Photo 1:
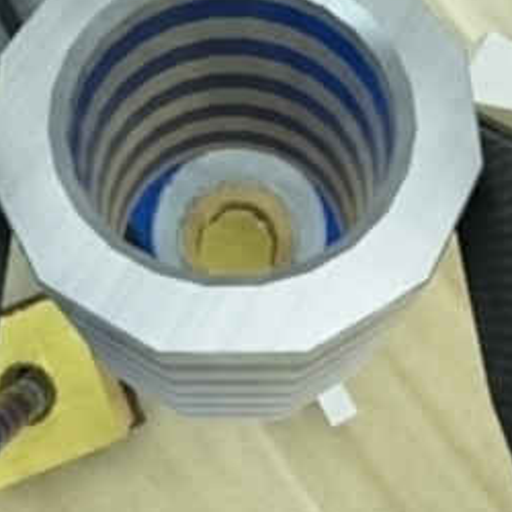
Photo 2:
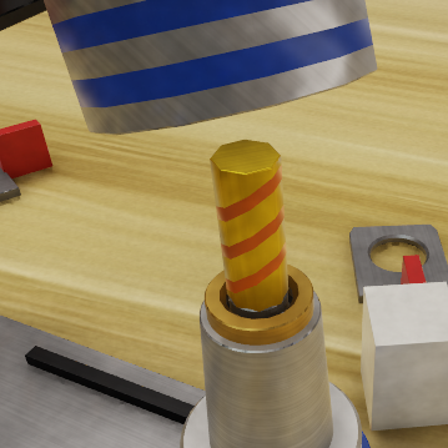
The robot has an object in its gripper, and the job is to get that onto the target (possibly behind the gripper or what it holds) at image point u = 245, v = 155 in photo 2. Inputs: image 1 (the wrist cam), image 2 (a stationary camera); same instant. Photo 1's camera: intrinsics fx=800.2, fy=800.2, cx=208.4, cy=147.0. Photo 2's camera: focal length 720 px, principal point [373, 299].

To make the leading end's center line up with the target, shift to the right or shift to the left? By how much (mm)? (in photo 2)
1 mm right
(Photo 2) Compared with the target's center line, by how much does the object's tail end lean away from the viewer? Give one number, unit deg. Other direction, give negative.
20
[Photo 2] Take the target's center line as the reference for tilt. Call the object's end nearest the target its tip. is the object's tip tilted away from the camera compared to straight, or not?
no
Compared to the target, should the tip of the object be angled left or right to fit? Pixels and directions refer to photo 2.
Left.
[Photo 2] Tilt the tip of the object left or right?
Left
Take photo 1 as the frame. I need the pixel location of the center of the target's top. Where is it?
[236, 250]
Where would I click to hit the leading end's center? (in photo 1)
[232, 252]
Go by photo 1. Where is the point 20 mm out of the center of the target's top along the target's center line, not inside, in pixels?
[235, 260]
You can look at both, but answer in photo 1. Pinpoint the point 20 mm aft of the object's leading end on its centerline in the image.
[231, 201]
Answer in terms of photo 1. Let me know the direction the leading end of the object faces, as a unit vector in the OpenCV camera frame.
[0.03, 0.43, 0.90]
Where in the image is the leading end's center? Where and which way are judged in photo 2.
[236, 97]
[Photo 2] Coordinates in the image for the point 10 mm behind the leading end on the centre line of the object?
[220, 33]
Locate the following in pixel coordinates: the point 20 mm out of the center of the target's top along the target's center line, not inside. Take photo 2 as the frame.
[235, 42]
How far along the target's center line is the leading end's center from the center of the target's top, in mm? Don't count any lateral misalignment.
11 mm
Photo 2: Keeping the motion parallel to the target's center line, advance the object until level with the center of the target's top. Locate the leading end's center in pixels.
[242, 155]
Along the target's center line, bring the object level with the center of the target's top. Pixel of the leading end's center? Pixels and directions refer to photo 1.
[233, 248]
